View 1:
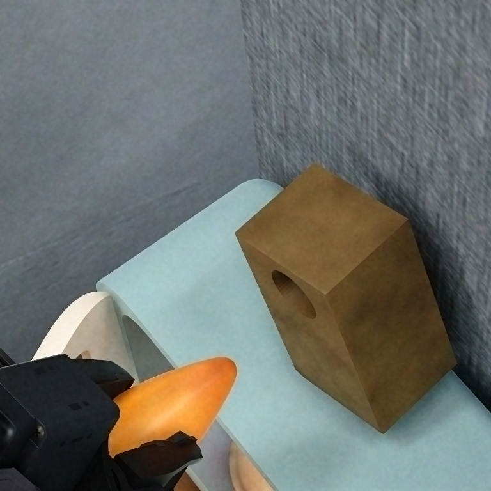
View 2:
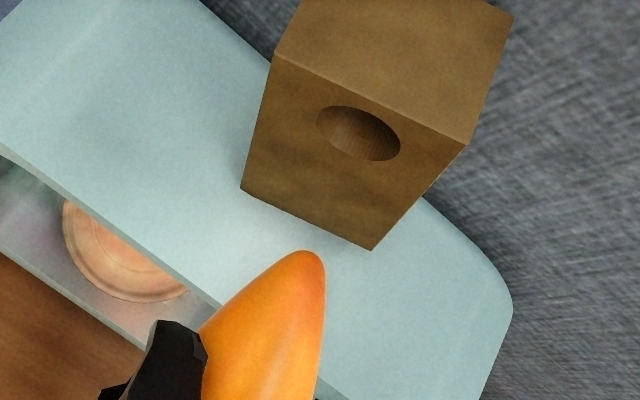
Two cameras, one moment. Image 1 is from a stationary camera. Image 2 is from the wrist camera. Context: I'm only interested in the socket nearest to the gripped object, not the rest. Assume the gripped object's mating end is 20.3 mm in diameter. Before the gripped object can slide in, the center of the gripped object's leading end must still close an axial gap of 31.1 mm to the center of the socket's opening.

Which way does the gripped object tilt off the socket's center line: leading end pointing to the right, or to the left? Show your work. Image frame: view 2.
Leading end at (312, 253)
30 mm back along its center line: (248, 373)
If it were straight, that would be at (258, 377)
The difference has a component of 10.3 px to the left
At about 4.81 px/mm, that's 10.3 / 4.81 = 2.1 mm
Its rear end leans asin(2.1 / 30) = 4° that way, so its leading end points to the right
So: Right

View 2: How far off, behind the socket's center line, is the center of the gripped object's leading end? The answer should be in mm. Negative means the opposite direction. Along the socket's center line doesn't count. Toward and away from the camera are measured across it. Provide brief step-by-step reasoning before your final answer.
View 2: leading end at (312, 253), socket at (357, 134)
View 1: leading end at (233, 362), socket at (293, 294)
Let g be the gap along the axis, d the offset away from view 2's camera, and s the offset to the right in view 2
s ≈ 1.5 mm
In view 2 it looks 28.4 mm out along the axis: 0.86 g + 0.5 d = 28.4
In view 1 it looks 3.2 mm across the axis (down is positive): 0.68 d + 0.74 s = 3.2
Solving: g = 31.2 mm, d = 3.1 mm
So: 3.1

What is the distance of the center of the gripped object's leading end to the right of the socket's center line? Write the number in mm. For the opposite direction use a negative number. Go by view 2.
1.5
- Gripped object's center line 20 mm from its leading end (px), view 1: (188, 399)
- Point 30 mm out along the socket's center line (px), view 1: (230, 352)
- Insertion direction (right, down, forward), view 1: [0.72, -0.64, 0.29]
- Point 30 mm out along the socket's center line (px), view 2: (310, 241)
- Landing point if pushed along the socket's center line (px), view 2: (360, 143)
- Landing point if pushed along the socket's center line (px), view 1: (299, 302)
